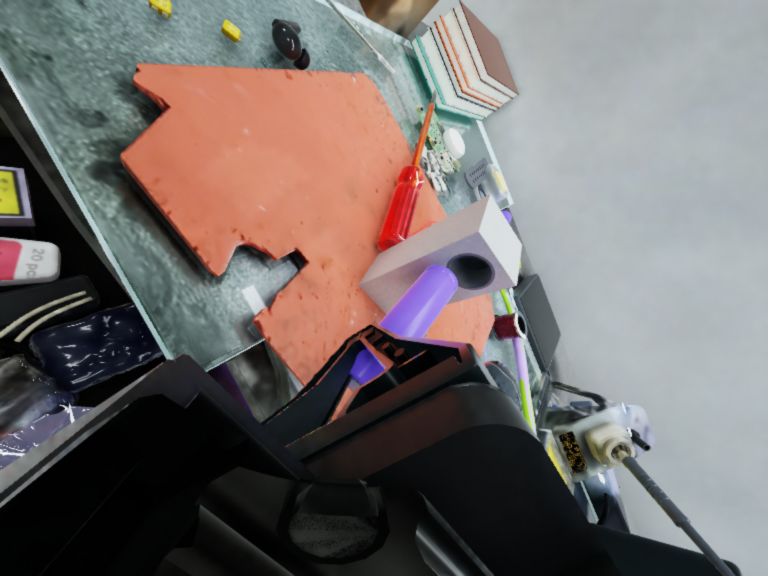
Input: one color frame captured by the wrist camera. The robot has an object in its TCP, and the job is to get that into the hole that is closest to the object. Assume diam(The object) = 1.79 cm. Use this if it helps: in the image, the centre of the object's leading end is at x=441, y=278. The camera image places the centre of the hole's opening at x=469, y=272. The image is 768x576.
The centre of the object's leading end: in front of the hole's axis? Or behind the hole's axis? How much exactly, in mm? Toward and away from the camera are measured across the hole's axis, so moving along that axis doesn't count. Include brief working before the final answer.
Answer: Leading end at x=441, y=278, hole at x=469, y=272
Gap along the axis ≈ 4.3 mm
Pushed straight in, it lands at x=444, y=273
Its miss has a component of 8.2 px away from the viewer
Scale that way ≈ 1.51 px/mm
Offset = 8.2 / 1.51 = 5.4 mm
Answer: behind, 5.4 mm
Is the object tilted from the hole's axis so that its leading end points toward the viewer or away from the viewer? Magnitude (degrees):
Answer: toward, 1°
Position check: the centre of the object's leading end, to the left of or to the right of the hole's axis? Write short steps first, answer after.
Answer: Leading end at x=441, y=278, hole at x=469, y=272
Gap along the axis ≈ 4.3 mm
Pushed straight in, it lands at x=444, y=273
Its miss has a component of 24.0 px to the left
Scale that way ≈ 2.07 px/mm
Offset = 24.0 / 2.07 = 11.6 mm
Answer: left
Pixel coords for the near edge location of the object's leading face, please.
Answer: x=445, y=265
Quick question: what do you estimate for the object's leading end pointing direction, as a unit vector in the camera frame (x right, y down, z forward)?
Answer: [0.58, -0.60, 0.55]
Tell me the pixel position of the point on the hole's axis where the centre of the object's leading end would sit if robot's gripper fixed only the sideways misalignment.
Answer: x=467, y=278
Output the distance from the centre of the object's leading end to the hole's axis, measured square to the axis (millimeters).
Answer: 12.8 mm
